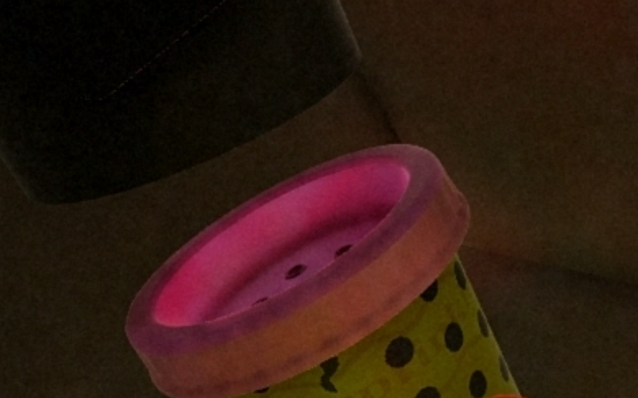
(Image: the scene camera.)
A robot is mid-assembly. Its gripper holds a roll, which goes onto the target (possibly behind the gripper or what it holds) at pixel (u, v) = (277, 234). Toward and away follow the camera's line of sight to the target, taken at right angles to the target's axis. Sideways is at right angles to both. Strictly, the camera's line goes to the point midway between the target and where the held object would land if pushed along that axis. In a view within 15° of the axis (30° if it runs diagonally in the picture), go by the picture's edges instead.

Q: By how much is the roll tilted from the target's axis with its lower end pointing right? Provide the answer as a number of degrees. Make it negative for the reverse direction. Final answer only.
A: -5.4
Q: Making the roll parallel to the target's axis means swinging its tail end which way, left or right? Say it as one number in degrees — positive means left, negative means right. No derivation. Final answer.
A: 5.4
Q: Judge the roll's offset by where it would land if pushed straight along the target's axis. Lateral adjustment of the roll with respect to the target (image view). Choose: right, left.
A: Right
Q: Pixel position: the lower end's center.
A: [198, 121]
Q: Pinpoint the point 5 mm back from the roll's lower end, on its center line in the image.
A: [178, 84]
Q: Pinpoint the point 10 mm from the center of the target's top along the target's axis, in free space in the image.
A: [237, 171]
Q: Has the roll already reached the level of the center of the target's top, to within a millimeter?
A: no
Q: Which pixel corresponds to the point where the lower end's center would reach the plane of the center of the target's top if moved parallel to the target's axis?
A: [273, 237]
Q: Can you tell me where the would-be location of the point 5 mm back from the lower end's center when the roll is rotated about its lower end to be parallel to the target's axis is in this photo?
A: [175, 85]
